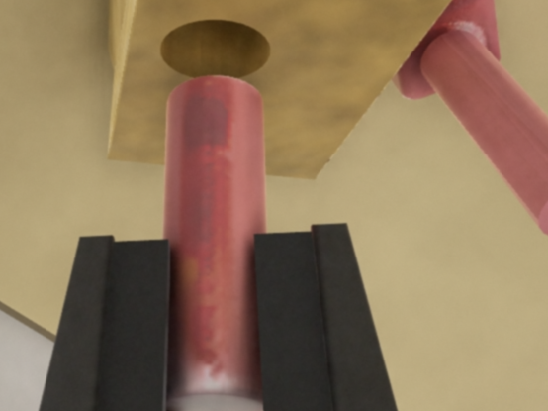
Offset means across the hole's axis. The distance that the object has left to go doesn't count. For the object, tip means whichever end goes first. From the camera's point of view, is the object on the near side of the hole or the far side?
The far side.
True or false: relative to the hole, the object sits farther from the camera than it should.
True
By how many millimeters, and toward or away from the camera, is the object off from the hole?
1.7 mm away from the camera.
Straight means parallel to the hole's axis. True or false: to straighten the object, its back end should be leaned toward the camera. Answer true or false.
false
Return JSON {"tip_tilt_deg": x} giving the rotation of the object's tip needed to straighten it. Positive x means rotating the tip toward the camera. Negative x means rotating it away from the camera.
{"tip_tilt_deg": 4.6}
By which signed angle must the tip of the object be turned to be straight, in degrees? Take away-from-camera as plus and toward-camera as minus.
-4.6°
